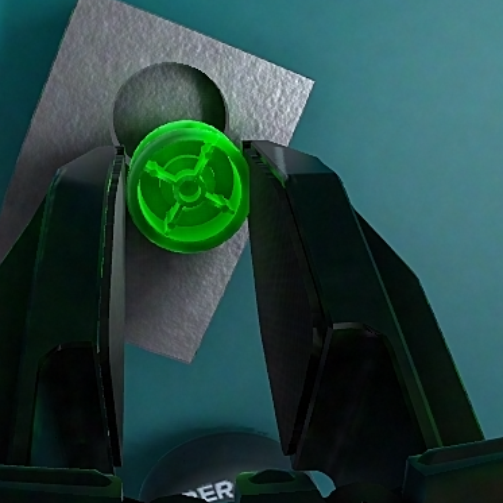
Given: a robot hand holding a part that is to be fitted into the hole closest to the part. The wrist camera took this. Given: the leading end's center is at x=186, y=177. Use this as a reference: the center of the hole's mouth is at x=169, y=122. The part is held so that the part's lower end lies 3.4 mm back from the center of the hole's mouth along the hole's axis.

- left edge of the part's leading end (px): x=128, y=177
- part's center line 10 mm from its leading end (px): x=189, y=189
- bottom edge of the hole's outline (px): x=169, y=182
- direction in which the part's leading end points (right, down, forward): [-0.04, -0.14, 0.99]
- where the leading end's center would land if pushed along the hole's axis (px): x=185, y=173
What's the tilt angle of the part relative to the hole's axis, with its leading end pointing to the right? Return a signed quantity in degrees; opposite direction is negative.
-1
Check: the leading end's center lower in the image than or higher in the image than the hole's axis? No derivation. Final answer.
lower
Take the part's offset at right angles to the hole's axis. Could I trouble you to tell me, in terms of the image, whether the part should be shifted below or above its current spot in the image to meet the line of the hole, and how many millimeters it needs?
Above, 9.3 mm
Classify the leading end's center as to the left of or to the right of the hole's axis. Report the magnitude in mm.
right, 2.9 mm
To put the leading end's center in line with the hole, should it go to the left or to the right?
left
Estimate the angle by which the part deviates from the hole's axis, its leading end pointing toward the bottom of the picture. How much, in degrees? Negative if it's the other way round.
1
